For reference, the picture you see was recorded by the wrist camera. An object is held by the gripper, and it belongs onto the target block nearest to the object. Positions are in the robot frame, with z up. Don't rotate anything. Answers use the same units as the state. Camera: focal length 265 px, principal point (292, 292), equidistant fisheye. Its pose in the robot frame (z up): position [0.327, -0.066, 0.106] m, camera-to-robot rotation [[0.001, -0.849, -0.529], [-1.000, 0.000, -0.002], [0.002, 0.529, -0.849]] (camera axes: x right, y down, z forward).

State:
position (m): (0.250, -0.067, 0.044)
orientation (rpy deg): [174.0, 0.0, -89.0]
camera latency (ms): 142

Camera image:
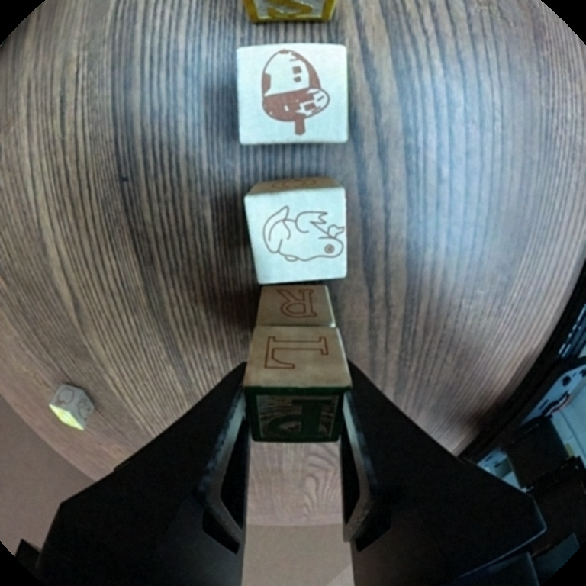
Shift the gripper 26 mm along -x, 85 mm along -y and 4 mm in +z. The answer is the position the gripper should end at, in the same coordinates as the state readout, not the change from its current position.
(0.224, -0.152, 0.048)
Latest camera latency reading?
142 ms
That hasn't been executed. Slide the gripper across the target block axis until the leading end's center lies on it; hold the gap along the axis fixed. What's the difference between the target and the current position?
(-0.002, 0.000, 0.000)
